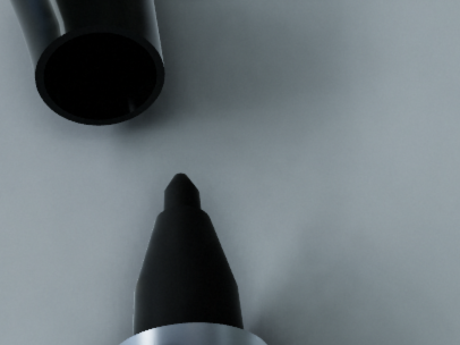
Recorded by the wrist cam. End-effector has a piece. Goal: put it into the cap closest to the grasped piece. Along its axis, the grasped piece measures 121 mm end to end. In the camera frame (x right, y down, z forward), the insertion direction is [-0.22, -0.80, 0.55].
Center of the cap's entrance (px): (101, 78)
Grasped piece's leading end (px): (180, 175)
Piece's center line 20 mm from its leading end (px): (188, 330)
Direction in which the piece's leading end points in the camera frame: [-0.10, -0.82, 0.57]
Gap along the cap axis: 17.2 mm
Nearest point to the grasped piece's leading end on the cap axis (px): (118, 182)
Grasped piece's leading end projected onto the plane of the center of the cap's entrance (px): (157, 73)
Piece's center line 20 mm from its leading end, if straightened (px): (214, 327)

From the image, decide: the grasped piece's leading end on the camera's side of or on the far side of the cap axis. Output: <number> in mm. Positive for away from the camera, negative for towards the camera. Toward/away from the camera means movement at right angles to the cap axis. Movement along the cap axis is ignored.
0.7

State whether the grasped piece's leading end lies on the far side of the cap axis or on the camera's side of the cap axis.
Far side

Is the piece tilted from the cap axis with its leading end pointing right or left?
Right

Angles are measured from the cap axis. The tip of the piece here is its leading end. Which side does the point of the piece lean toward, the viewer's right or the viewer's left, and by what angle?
The viewer's right, 7°
